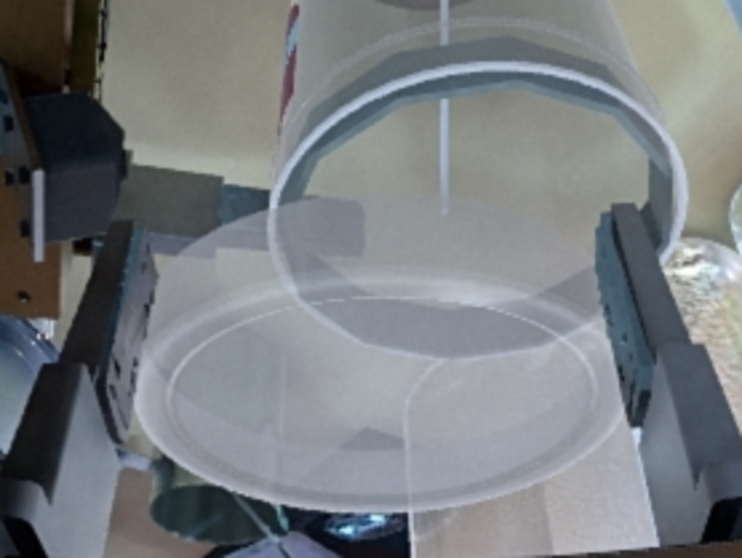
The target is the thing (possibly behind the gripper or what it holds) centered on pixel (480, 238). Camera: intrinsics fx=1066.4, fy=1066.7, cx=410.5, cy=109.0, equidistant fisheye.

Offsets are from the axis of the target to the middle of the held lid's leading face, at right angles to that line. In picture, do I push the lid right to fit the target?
Yes

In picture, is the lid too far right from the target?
No

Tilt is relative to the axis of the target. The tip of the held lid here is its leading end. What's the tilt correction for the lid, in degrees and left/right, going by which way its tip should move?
2° left

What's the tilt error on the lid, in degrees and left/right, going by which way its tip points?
2° right

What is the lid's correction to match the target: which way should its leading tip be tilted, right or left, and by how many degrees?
Left, 2 degrees

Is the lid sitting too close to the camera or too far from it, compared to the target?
Too close

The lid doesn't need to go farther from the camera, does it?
Yes, it does.

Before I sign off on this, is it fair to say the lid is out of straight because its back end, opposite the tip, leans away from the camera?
Yes
